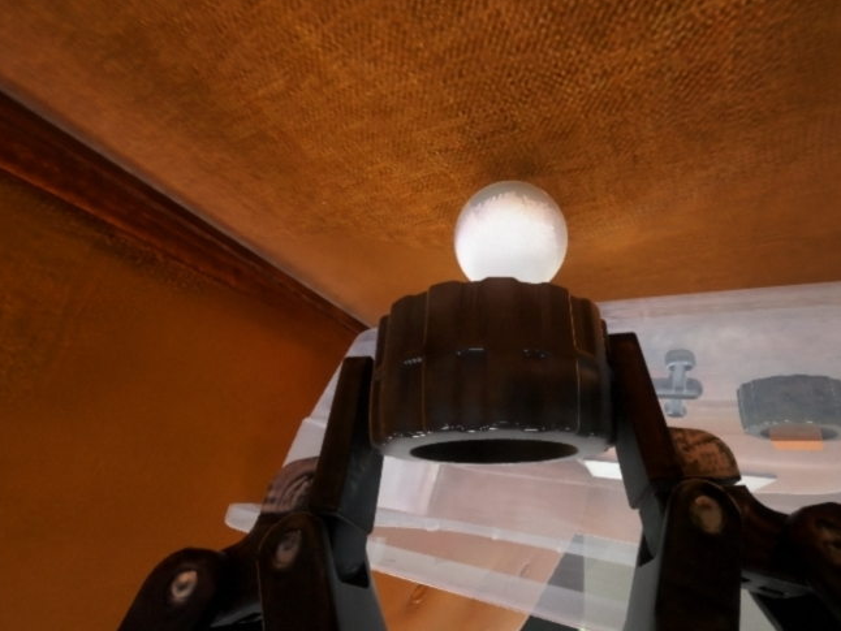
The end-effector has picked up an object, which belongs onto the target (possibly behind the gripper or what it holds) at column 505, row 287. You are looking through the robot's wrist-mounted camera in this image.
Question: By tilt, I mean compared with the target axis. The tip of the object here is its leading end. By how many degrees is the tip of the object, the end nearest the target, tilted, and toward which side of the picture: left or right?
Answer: 6° to the left
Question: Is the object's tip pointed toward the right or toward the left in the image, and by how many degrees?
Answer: Toward the left, 6°
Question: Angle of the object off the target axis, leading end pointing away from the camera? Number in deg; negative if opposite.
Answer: 0
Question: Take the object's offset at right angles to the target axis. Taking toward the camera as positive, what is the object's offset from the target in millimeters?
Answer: 2.6 mm
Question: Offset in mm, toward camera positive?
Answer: 2.6 mm
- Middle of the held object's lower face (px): (492, 335)
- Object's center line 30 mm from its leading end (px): (493, 446)
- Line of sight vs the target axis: 58 degrees
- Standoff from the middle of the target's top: 17.8 mm
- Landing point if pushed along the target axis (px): (497, 282)
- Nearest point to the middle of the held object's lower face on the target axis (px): (501, 340)
